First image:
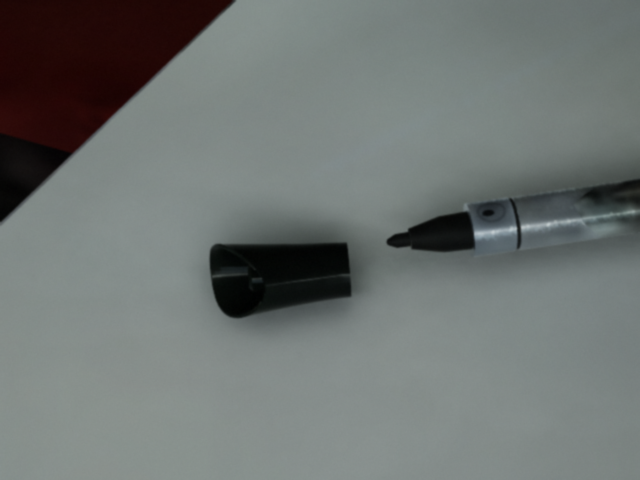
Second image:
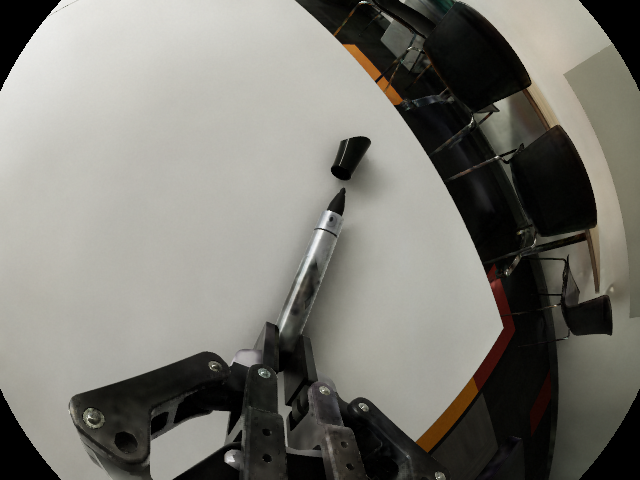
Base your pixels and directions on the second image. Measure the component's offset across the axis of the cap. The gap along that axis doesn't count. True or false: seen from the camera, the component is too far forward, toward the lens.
True
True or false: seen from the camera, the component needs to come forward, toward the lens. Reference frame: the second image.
False
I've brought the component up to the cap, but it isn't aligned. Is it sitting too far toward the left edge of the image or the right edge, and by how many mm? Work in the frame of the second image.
The right edge, 6.8 mm
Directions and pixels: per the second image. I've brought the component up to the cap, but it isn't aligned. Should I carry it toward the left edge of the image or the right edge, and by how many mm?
The left edge, 6.8 mm
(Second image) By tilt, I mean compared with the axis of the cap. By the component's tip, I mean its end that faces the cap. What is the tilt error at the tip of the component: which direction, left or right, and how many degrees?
Left, 5°
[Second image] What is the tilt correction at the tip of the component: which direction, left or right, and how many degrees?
Right, 5°
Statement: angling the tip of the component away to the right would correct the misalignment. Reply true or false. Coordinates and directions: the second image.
true
